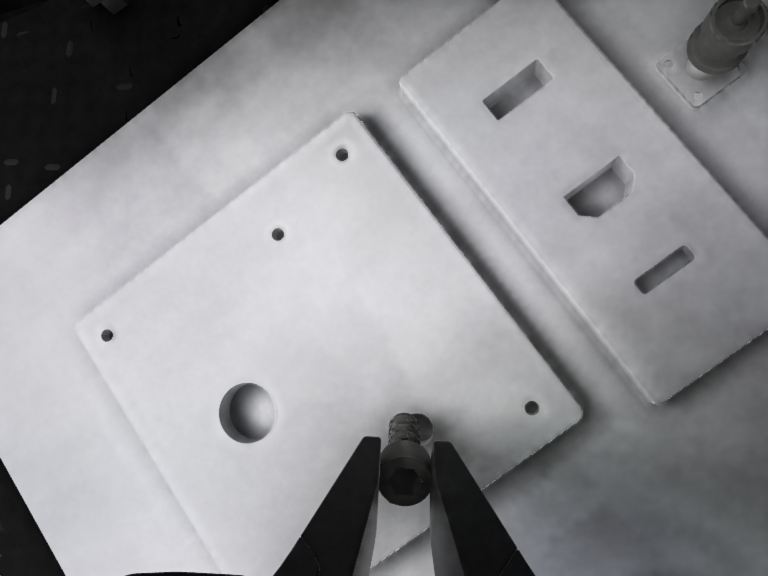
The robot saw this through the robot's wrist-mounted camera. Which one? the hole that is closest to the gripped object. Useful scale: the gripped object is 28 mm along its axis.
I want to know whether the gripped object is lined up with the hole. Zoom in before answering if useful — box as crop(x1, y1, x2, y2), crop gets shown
crop(320, 370, 450, 500)
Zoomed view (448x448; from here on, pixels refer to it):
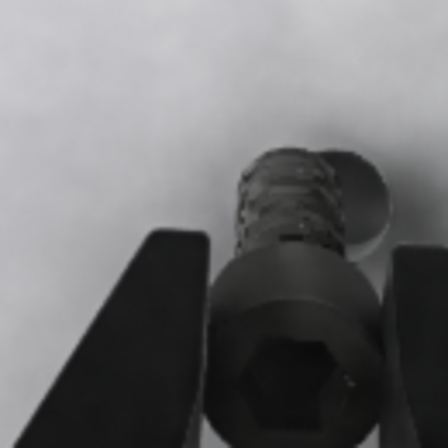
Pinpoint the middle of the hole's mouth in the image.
(334, 206)
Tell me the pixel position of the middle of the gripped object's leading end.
(288, 191)
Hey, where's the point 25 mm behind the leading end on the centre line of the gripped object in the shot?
(292, 359)
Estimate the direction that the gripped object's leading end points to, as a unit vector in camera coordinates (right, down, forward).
[0.02, -0.23, 0.97]
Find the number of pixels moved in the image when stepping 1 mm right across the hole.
12.4
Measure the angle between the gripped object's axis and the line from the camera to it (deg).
26°
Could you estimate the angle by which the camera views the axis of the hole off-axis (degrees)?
10°
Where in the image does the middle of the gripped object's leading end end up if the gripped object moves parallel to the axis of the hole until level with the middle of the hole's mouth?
(294, 185)
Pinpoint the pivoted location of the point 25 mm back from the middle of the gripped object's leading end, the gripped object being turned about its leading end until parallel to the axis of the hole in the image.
(240, 239)
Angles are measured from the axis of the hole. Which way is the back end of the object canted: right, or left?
It's canted right.
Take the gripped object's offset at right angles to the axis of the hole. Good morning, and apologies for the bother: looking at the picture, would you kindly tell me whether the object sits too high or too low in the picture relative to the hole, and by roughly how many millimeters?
Too high, by 1.6 mm
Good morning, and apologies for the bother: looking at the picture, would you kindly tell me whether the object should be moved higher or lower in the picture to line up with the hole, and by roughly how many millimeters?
Lower, by 1.6 mm
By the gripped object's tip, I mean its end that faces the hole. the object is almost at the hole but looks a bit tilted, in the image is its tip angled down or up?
its tip is angled up.
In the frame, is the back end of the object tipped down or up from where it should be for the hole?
down
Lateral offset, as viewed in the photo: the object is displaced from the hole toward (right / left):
Left
